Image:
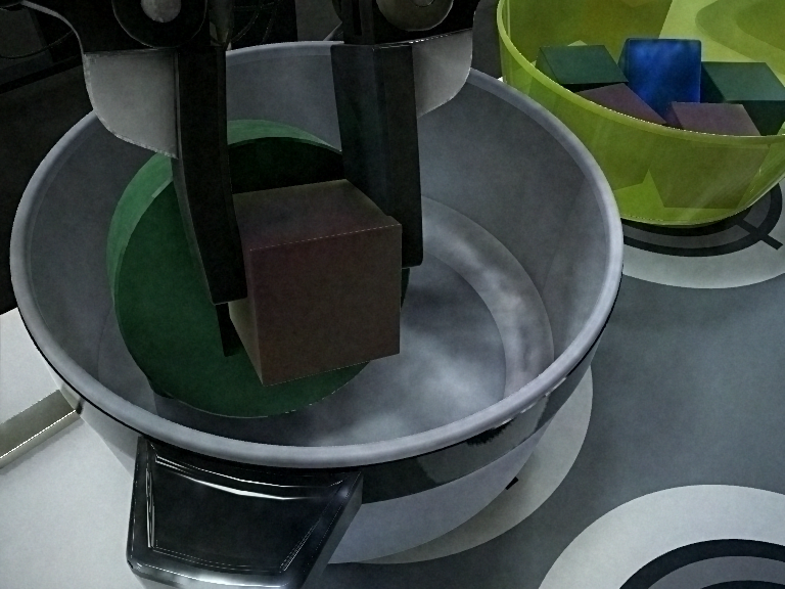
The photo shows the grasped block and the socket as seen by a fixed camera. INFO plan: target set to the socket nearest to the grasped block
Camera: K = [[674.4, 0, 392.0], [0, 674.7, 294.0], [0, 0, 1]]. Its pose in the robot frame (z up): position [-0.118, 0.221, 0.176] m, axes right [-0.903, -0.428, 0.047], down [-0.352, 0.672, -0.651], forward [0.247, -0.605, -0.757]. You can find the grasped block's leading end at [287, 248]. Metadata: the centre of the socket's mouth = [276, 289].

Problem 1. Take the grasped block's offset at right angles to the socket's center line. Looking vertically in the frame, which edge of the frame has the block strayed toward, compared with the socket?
The top edge
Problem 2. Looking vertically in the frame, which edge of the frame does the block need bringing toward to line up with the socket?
The bottom edge
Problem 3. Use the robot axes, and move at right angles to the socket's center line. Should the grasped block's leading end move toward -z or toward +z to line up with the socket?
-z
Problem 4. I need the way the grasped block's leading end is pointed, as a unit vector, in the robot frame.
[0.73, -0.60, -0.34]
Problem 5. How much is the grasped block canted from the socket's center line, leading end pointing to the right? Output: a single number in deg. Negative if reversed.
0
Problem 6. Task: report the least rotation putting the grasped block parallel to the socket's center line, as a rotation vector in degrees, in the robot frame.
[2, 2, 1]
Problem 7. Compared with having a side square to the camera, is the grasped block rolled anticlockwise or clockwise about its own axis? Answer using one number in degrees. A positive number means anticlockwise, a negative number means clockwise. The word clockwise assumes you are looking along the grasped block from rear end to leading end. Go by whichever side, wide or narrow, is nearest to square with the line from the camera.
-30
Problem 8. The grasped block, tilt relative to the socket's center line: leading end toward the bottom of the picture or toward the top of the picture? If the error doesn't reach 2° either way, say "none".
up
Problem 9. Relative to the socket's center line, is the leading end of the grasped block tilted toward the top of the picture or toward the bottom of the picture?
up
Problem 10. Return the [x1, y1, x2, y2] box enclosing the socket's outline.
[205, 220, 338, 357]
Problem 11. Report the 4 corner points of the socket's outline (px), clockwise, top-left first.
[205, 243], [329, 220], [338, 328], [224, 357]
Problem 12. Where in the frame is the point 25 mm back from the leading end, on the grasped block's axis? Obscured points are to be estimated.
[331, 306]
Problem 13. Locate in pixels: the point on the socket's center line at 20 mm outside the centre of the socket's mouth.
[306, 329]
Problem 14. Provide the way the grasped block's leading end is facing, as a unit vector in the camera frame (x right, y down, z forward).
[-0.42, -0.43, 0.80]
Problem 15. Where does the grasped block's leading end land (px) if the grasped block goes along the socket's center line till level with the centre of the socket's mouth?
[276, 236]
